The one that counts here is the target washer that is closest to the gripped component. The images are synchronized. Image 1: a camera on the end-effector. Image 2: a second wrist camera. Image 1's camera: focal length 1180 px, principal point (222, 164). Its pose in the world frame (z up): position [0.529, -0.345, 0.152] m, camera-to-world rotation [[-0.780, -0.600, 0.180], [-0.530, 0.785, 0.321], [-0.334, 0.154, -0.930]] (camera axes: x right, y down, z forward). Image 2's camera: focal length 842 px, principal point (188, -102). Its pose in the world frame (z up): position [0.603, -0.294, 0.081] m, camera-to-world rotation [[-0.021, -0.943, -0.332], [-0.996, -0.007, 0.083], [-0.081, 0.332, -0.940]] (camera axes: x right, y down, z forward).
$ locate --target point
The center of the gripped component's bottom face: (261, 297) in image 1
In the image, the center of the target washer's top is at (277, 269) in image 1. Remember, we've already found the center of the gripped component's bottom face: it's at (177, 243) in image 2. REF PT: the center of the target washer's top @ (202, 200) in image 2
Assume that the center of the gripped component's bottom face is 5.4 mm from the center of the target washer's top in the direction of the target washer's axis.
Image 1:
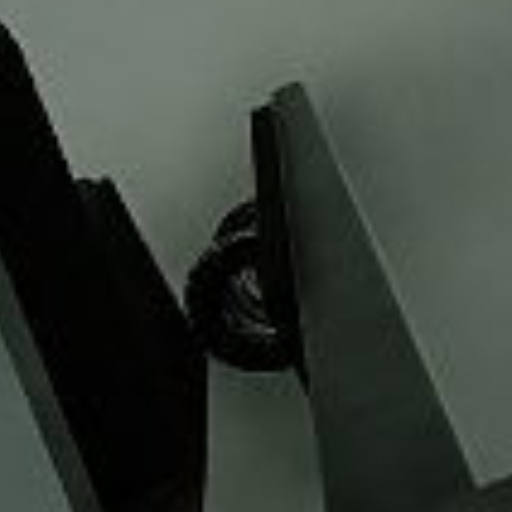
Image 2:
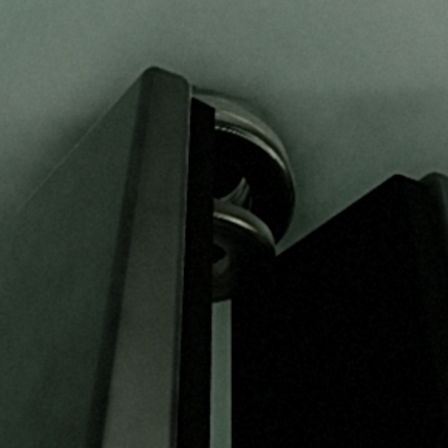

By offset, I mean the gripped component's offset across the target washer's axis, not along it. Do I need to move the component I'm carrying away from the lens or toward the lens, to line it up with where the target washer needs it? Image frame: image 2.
I need to move it toward the lens.

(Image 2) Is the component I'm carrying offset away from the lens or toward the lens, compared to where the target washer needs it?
It's offset away from the lens.

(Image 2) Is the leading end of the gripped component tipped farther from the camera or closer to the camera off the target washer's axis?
closer

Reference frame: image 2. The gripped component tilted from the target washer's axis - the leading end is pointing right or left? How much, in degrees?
left, 5°

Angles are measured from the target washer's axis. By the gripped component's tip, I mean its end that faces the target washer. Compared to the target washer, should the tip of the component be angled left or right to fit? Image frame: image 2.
Right.
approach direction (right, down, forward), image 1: [0.33, -0.15, 0.93]
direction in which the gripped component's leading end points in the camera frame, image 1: [0.01, -0.33, 0.94]
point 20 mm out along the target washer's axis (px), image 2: (186, 360)
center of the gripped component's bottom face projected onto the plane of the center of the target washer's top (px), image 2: (181, 207)
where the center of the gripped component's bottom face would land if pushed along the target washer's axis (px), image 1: (274, 287)

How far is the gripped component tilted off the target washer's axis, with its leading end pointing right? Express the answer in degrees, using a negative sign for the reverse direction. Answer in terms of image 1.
-19
